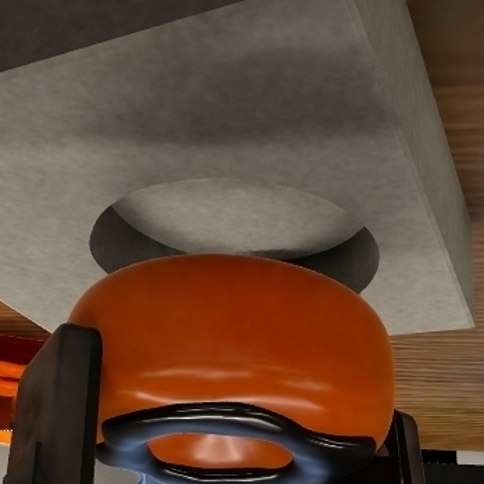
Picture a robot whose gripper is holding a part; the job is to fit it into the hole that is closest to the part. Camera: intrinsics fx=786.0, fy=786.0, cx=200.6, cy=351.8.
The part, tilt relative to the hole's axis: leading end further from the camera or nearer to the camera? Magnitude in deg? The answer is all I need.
1.7° further
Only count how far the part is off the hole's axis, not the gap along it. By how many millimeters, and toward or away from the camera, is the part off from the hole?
16 mm toward the camera.
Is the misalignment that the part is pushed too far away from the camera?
No
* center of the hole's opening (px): (234, 261)
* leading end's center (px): (229, 322)
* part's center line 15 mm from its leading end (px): (223, 398)
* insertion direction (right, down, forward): [0.09, -0.93, 0.35]
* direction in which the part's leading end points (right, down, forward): [0.08, -0.92, 0.38]
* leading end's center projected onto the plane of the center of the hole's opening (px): (237, 224)
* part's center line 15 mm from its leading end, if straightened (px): (222, 399)
